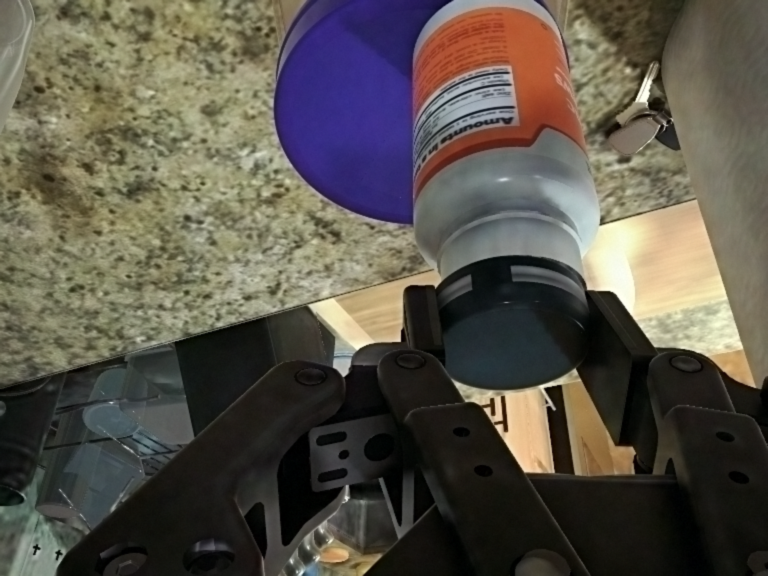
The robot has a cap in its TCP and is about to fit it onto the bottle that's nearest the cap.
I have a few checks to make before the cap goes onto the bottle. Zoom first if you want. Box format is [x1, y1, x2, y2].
[330, 130, 620, 420]
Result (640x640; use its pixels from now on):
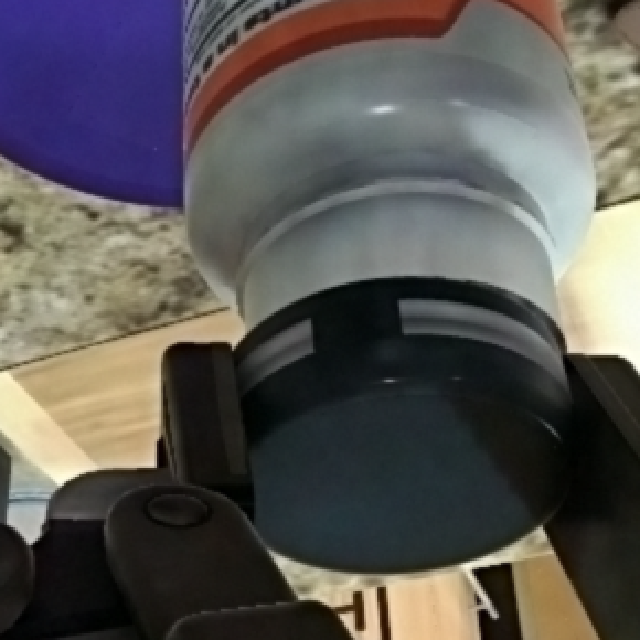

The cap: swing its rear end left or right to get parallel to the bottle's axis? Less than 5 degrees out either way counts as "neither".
neither
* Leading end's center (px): (386, 387)
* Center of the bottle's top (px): (405, 376)
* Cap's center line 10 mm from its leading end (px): (396, 459)
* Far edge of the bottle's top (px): (413, 460)
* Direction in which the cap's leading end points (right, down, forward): [0.01, -0.78, 0.63]
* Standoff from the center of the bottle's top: 1.6 mm
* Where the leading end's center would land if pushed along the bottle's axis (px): (385, 376)
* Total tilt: 3 degrees
